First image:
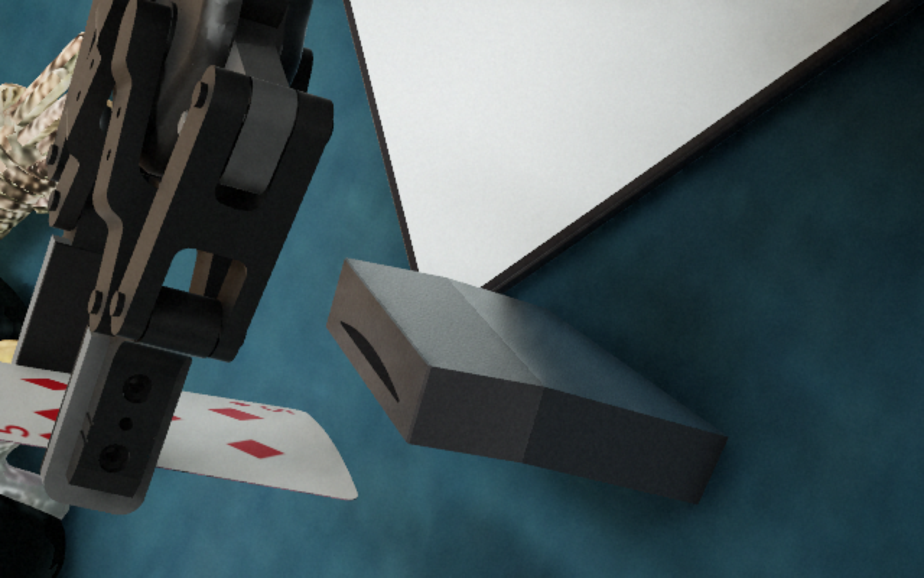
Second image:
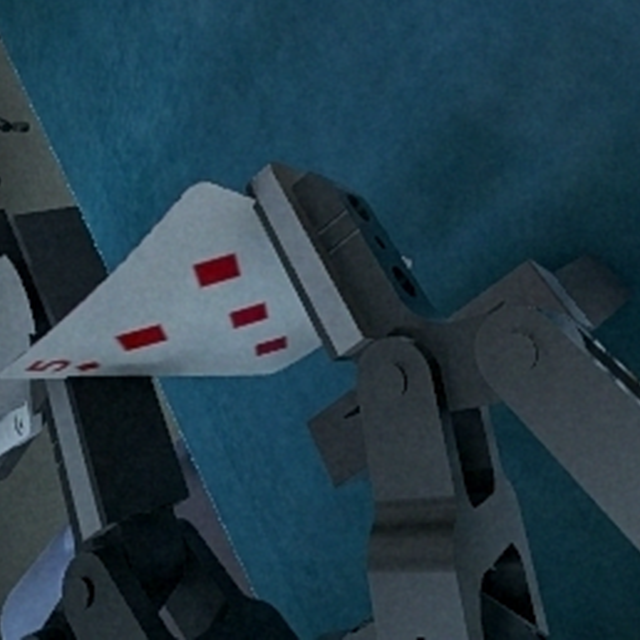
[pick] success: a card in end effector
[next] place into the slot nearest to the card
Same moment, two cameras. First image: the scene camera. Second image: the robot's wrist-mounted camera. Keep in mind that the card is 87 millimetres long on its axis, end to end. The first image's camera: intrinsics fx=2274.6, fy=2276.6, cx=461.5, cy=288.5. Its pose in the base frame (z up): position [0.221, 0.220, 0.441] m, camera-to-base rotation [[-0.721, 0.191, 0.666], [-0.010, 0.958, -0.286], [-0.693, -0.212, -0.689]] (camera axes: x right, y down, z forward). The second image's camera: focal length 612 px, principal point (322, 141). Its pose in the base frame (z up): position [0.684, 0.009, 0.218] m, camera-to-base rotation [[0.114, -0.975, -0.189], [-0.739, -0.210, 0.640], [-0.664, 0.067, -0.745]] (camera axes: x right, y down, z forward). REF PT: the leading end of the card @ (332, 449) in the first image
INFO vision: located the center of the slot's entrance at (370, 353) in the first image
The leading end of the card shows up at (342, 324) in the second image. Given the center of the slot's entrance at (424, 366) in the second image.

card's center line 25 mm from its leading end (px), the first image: (229, 432)
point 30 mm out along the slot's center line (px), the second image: (374, 364)
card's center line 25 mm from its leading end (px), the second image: (293, 317)
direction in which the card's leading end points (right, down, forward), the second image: [0.52, 0.31, 0.80]
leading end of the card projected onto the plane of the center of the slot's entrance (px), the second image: (354, 326)
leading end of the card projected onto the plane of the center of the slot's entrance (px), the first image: (360, 453)
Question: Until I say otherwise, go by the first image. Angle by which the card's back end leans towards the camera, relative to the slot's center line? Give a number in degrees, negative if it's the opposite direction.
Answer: 1
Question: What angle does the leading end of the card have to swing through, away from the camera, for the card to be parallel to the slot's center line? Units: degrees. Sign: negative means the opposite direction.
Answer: -1
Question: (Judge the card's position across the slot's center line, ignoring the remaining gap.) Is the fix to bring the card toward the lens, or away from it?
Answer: Away from the lens, 5.5 mm.
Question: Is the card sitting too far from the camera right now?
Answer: No
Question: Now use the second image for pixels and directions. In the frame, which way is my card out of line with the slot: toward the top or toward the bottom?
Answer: top
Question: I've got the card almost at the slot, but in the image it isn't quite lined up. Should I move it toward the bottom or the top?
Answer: bottom
